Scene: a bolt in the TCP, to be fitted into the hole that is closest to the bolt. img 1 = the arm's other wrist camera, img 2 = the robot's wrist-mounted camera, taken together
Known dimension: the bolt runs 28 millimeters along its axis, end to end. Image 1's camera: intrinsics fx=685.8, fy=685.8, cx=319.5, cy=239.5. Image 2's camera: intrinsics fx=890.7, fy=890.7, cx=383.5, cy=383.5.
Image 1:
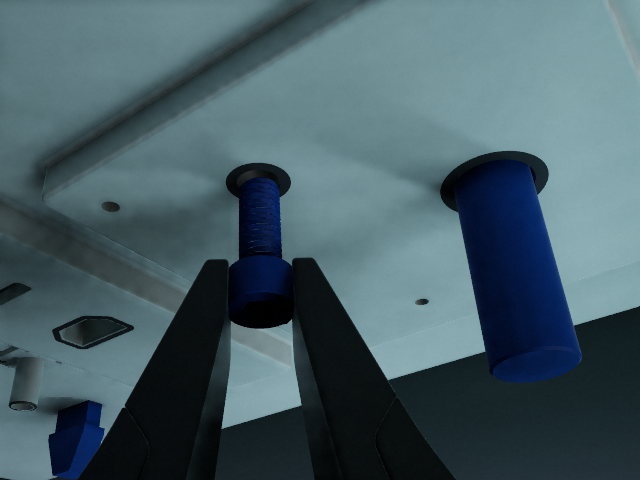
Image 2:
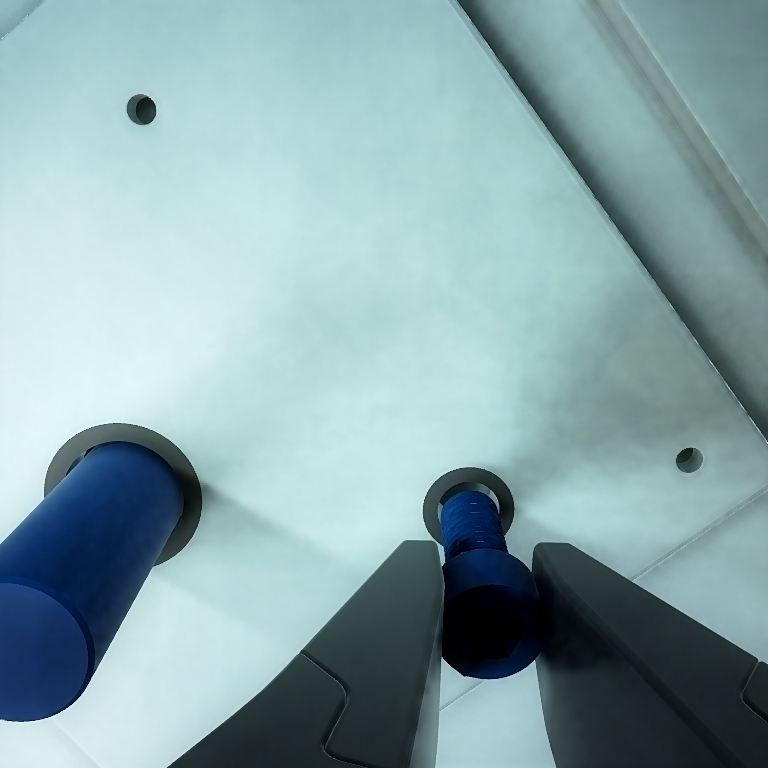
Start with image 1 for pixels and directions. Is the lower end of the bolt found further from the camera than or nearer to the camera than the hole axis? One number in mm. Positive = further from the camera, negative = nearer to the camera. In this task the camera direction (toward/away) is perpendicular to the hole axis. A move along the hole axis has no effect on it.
0.2
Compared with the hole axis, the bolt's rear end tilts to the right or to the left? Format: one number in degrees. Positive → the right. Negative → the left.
0
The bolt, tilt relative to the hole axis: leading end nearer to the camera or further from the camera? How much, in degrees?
Further, 5°
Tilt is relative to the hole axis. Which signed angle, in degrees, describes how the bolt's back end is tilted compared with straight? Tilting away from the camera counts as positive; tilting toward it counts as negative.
-5°
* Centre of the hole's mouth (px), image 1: (258, 183)
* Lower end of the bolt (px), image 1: (259, 190)
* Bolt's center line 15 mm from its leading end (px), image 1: (260, 250)
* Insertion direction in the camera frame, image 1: [-0.05, -0.84, 0.54]
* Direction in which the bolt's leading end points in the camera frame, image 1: [-0.07, -0.80, 0.60]
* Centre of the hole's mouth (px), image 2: (468, 510)
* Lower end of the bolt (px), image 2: (468, 514)
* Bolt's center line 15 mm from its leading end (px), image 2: (479, 570)
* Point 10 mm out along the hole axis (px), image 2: (475, 540)
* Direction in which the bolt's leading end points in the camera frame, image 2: [0.00, -0.33, 0.94]
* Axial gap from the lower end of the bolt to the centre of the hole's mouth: 1.7 mm
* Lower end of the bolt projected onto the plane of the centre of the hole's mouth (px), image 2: (467, 509)
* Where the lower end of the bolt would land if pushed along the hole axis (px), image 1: (259, 183)
